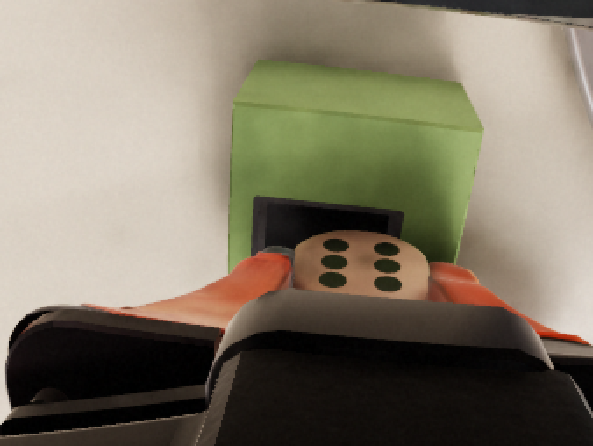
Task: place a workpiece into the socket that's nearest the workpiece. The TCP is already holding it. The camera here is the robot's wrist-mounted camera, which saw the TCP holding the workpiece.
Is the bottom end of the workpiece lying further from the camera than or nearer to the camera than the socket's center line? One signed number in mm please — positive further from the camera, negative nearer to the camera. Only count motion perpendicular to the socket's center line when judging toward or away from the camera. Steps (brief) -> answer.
Leading end at [356, 283], socket at [322, 269]
Gap along the axis ≈ 0.4 mm
Pushed straight in, it lands at [356, 282]
Its miss has a component of 11.4 px further from the camera
Scale that way ≈ 3.7 px/mm
Offset = 11.4 / 3.7 = 3.1 mm
Final answer: +3.1
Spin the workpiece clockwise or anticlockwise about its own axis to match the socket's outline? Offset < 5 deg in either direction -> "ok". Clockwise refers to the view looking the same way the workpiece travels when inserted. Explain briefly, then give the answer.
Across its leading end, its midline runs from [296, 278] to [416, 288]
Matched to the socket, that would run from [296, 277] to [416, 289]
So it's rolled about 2° anticlockwise
Final answer: ok
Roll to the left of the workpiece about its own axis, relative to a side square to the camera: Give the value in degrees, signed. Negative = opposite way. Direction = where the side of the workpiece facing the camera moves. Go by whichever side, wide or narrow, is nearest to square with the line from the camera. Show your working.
Across its leading end, its midline runs from [296, 278] to [416, 288]
Square to the camera, that would run from [296, 281] to [417, 285]
So it's rolled about 3° to the right
Final answer: -3
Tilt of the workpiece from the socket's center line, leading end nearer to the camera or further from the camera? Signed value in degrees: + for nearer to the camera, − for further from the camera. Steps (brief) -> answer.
If it were straight, the workpiece would be seen about 34° from end-on
It's seen about 35° from end-on
Its rear end leans 35 - 34 = 1° further from the camera, so its leading end points nearer to the camera
Final answer: +1
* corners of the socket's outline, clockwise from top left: [259, 201], [397, 216], [378, 329], [254, 316]
